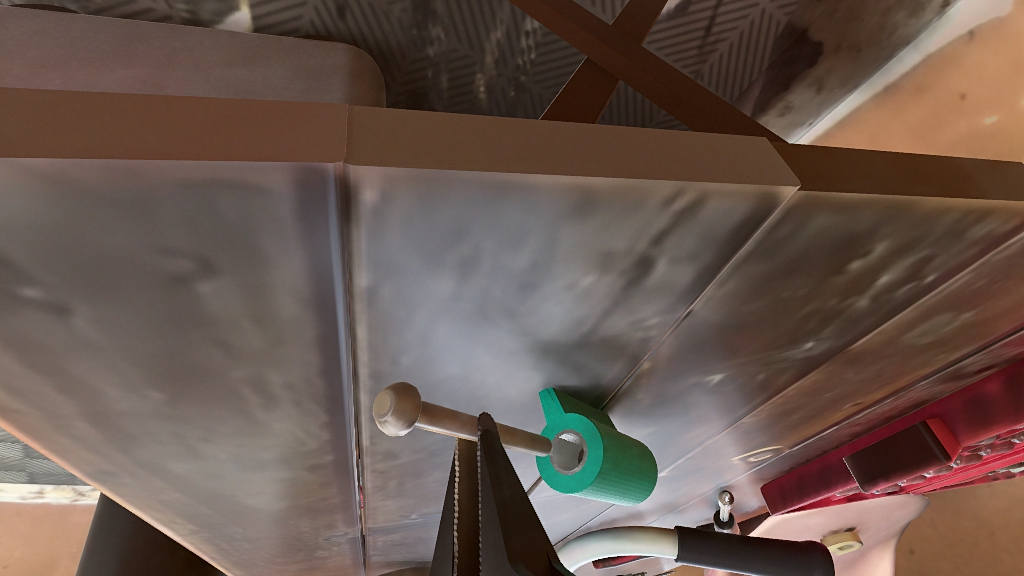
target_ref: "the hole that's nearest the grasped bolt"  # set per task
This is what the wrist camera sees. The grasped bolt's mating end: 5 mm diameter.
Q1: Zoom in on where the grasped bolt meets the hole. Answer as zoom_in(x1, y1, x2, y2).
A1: zoom_in(480, 400, 610, 530)
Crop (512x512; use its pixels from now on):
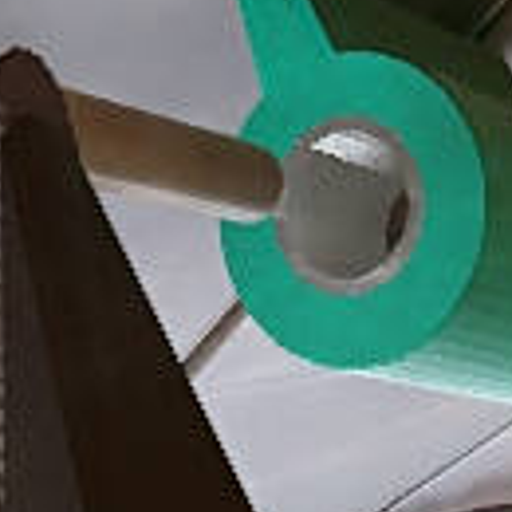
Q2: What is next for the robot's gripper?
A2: It's lined up and straight, so slide it straight in.
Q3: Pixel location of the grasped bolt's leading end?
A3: (254, 184)
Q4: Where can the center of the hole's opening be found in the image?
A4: (346, 204)
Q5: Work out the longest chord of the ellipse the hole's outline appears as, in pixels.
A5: 148 px
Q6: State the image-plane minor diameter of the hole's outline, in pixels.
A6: 123 px
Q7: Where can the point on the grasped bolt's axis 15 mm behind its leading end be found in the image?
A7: (123, 149)
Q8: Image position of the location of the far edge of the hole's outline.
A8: (287, 185)
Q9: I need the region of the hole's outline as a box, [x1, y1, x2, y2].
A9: [285, 131, 409, 278]
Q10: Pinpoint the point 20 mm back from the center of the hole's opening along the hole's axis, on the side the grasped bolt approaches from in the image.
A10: (189, 153)
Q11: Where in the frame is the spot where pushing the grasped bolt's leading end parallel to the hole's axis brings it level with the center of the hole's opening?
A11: (344, 212)
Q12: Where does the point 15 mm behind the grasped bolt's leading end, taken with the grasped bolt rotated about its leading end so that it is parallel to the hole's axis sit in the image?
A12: (122, 142)
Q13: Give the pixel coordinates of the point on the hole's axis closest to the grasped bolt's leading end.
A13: (256, 174)
